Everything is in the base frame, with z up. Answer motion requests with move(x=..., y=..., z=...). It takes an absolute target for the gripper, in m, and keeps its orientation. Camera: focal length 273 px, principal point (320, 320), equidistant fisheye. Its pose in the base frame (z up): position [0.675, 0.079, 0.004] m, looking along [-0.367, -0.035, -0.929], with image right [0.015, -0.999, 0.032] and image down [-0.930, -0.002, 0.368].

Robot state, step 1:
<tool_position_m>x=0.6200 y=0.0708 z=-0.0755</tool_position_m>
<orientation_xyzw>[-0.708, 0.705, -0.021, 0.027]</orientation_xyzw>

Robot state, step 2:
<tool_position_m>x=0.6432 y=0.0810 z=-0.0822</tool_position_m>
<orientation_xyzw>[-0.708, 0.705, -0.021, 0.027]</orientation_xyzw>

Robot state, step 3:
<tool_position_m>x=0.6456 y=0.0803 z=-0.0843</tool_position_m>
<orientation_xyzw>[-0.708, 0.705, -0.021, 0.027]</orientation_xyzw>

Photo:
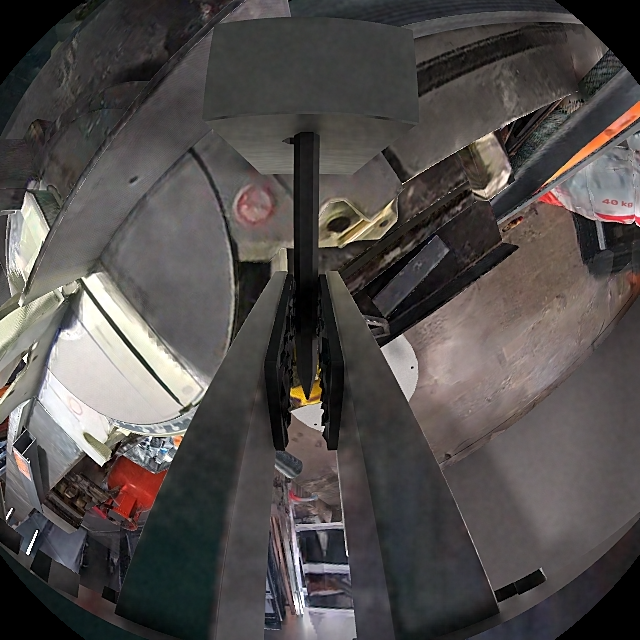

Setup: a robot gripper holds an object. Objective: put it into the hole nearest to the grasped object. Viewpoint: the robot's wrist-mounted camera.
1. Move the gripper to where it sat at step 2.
move(x=0.6432, y=0.0810, z=-0.0822)
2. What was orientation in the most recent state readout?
[-0.708, 0.705, -0.021, 0.027]
